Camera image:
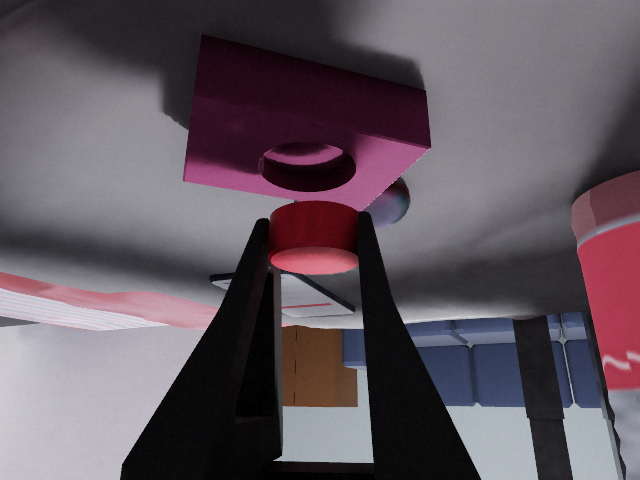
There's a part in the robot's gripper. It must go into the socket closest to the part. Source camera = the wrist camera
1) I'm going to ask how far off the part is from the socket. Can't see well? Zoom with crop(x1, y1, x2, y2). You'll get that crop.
crop(210, 70, 440, 300)
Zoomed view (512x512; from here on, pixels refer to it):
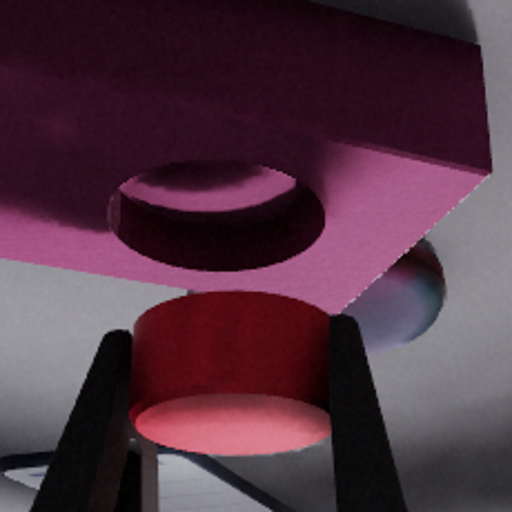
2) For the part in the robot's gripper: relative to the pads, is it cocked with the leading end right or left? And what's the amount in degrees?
0 degrees
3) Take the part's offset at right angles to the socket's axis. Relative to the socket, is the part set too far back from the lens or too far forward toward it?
Too far back from the lens, 5 mm.
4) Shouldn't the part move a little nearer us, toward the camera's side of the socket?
Yes
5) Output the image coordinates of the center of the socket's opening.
[216, 221]
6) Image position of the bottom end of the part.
[235, 335]
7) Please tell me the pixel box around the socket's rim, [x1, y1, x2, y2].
[106, 159, 325, 271]
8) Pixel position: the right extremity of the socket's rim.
[325, 224]
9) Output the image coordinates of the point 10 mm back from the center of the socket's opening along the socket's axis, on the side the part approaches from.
[214, 282]
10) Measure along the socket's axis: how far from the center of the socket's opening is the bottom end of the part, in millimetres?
16 mm
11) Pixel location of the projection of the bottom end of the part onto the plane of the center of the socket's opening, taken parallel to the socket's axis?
[237, 239]
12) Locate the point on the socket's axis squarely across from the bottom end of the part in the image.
[213, 320]
